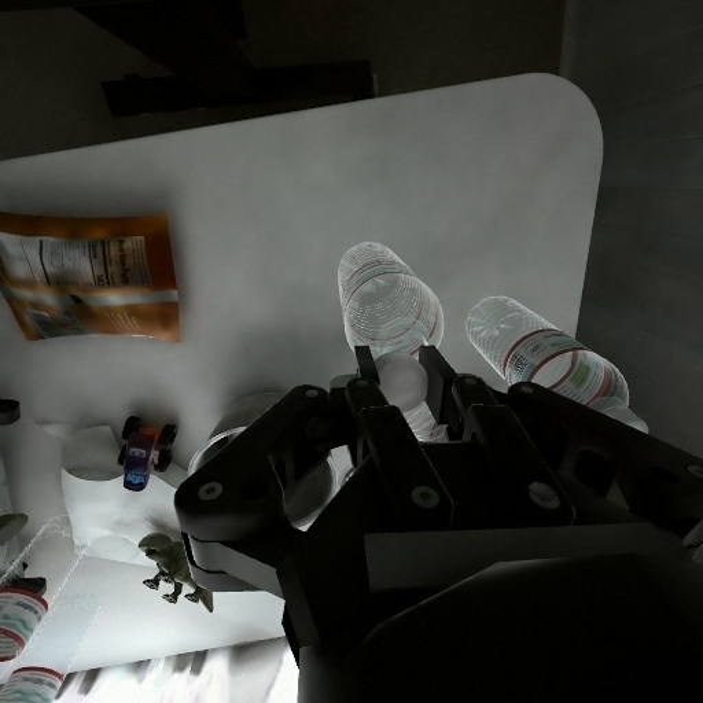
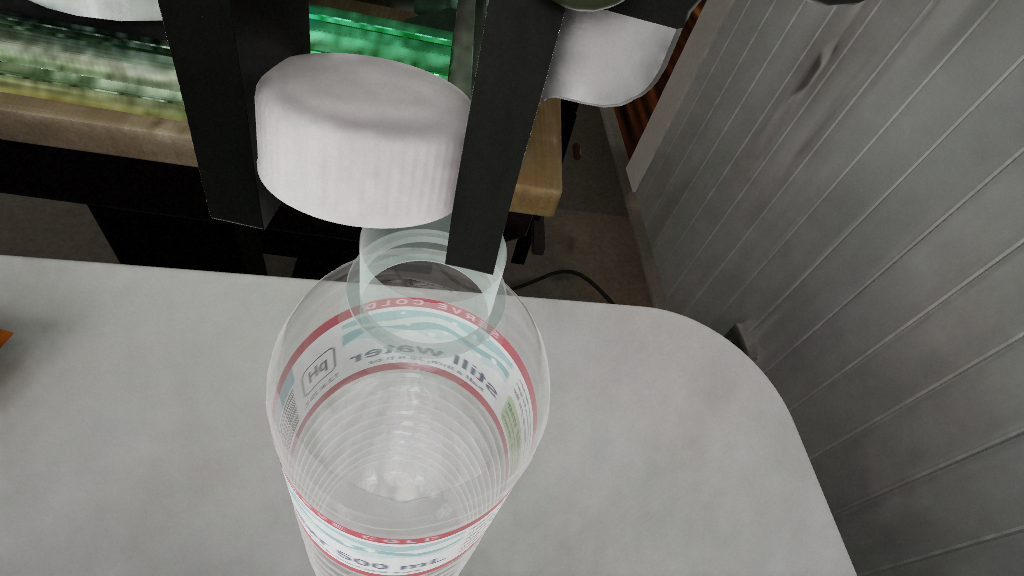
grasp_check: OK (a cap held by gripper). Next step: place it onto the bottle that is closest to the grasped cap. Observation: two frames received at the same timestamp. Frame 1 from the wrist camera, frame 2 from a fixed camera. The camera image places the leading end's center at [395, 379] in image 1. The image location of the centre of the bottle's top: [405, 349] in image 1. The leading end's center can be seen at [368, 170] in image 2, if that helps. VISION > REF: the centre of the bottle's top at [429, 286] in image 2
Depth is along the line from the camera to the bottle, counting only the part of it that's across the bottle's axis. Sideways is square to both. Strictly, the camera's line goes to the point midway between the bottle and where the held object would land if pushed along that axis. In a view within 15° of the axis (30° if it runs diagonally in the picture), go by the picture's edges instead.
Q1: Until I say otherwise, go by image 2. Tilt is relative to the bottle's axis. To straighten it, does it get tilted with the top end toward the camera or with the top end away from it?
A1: Top toward
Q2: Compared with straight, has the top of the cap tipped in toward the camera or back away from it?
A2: It has tipped 12 degrees back away from the camera.
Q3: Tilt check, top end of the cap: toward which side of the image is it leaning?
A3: Right
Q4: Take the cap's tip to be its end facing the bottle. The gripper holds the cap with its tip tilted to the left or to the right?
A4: The tip is tilted to the left.
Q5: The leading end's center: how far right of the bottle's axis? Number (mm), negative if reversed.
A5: -10.7
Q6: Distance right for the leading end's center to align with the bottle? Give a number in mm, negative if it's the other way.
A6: 10.7
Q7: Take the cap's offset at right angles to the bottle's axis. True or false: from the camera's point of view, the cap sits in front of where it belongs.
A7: True
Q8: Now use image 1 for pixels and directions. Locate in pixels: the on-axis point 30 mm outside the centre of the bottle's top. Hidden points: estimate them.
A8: [419, 378]
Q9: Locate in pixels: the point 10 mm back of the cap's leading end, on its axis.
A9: [399, 386]
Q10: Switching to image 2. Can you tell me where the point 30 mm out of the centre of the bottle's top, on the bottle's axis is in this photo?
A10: [450, 151]
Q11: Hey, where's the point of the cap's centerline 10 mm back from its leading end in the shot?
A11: [373, 99]
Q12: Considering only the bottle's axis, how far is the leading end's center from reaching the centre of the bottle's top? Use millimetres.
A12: 25.7 mm
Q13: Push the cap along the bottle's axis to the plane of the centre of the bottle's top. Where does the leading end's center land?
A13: [366, 285]
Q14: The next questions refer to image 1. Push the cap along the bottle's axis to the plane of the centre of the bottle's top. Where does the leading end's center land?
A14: [386, 354]
